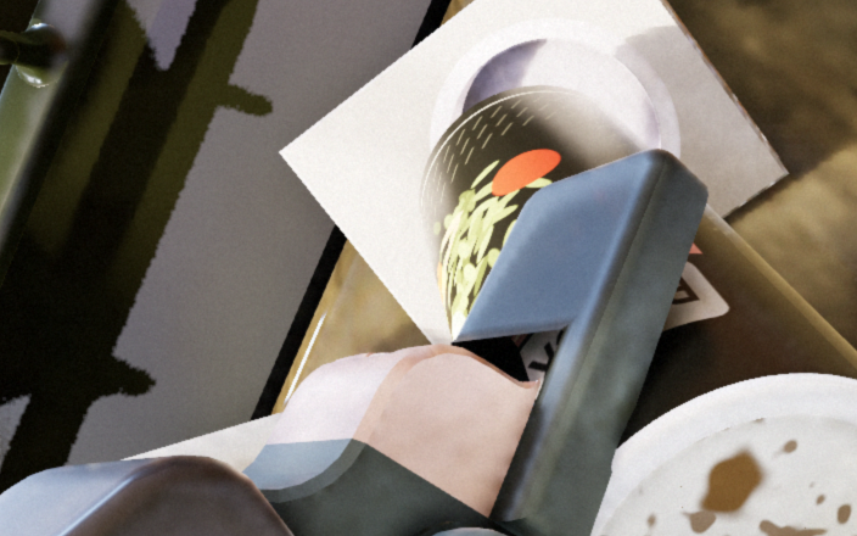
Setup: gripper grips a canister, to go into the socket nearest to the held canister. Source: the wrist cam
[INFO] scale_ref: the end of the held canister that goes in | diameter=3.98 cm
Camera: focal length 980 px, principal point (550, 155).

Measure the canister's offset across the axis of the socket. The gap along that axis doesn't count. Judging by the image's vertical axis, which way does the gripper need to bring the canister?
Up
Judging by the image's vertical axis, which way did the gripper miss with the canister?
Down
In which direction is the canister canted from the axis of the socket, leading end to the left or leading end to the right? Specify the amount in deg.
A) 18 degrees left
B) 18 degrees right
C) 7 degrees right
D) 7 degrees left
A
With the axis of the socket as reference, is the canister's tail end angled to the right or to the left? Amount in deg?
right, 18 degrees
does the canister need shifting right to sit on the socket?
yes
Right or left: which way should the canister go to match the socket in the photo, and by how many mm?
Right, 1.8 mm
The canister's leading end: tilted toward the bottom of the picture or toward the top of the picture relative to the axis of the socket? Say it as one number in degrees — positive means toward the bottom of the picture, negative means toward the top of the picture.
-7
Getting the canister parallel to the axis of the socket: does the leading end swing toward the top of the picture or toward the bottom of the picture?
down
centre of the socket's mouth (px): (553, 146)
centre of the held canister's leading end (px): (534, 196)
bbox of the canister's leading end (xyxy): [418, 84, 644, 302]
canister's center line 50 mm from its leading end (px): (617, 340)
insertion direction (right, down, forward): [0.09, -0.21, 0.97]
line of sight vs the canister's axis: 24 degrees
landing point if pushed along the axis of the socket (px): (544, 171)
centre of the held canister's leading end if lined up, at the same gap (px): (544, 168)
